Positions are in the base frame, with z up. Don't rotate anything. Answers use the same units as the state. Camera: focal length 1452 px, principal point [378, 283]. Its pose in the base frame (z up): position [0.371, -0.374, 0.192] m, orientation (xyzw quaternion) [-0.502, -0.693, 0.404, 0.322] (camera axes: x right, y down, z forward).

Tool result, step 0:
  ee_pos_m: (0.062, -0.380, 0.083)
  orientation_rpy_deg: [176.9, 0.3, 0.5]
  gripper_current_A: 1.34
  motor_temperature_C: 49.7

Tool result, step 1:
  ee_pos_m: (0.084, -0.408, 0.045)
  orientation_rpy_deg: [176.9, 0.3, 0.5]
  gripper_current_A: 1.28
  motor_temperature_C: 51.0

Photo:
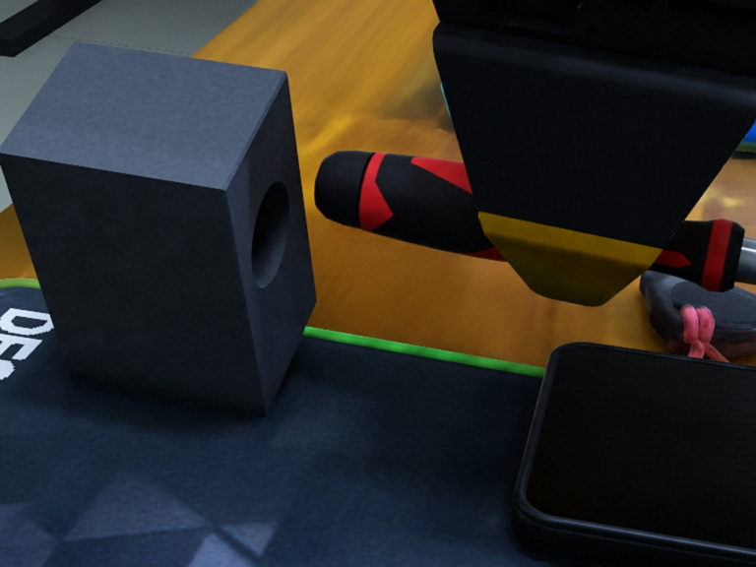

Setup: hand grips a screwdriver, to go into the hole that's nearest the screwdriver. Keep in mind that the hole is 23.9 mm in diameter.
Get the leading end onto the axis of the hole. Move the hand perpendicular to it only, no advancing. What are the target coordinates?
(0.100, -0.408, 0.038)
